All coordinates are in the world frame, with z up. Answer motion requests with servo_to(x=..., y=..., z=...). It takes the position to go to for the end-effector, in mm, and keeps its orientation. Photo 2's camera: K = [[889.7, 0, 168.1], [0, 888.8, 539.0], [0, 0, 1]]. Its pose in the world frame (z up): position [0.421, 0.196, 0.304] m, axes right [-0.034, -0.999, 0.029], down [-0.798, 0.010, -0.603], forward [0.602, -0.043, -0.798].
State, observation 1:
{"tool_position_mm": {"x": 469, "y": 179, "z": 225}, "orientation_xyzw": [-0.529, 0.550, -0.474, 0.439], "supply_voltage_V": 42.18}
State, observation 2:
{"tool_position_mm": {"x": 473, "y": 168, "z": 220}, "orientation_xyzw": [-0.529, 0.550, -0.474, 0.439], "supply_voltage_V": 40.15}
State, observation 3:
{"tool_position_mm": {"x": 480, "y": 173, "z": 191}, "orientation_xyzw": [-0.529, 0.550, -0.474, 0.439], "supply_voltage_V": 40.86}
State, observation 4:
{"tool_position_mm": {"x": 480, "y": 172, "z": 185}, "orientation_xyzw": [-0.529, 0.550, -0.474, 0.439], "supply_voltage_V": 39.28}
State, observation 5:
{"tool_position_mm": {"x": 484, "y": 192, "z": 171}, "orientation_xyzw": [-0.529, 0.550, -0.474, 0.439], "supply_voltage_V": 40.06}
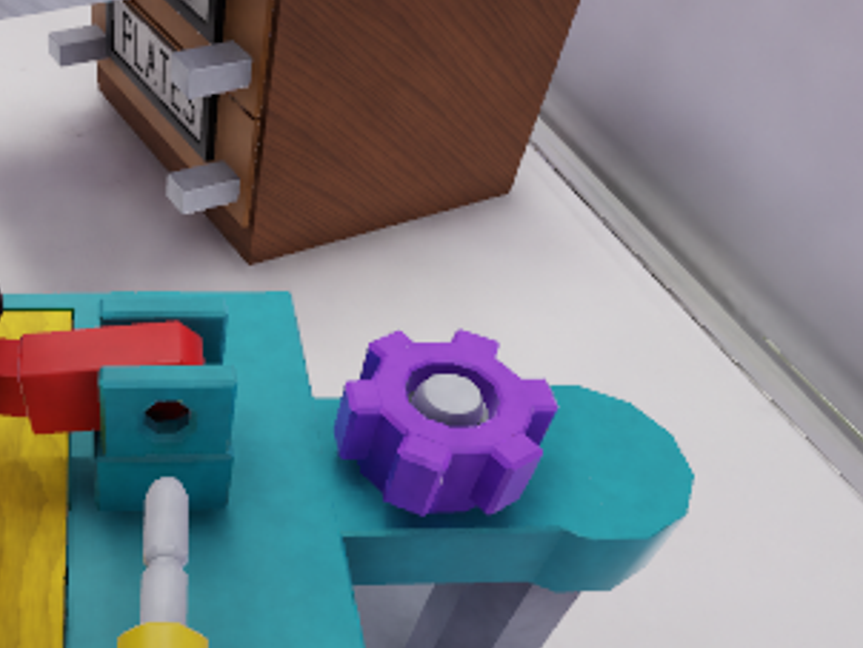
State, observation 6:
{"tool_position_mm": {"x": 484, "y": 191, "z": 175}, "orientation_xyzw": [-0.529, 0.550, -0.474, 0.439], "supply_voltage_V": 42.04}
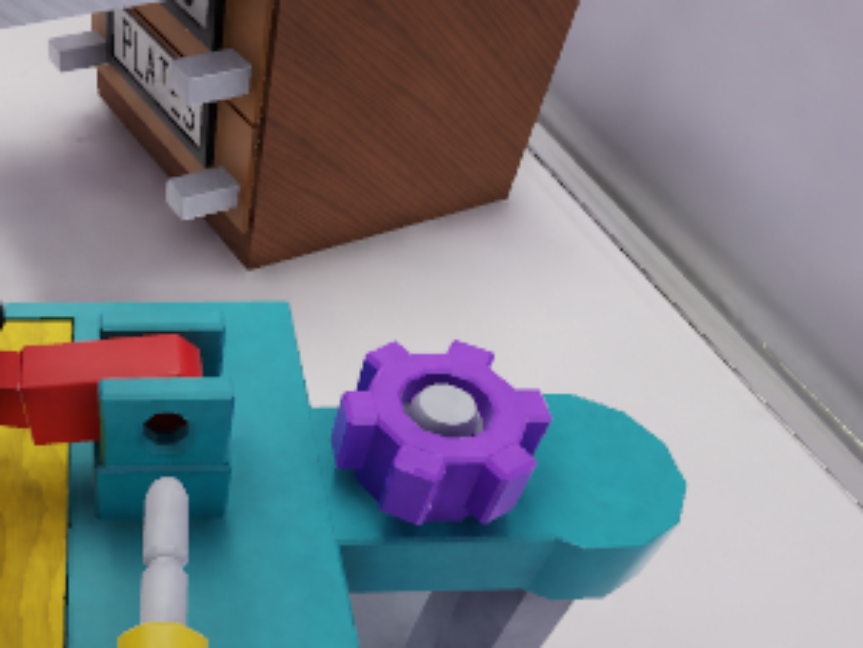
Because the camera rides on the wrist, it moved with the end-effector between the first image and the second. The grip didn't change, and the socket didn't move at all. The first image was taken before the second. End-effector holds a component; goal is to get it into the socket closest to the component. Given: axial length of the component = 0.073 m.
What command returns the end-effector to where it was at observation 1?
servo_to(x=469, y=179, z=225)
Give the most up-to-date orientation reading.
[-0.529, 0.550, -0.474, 0.439]
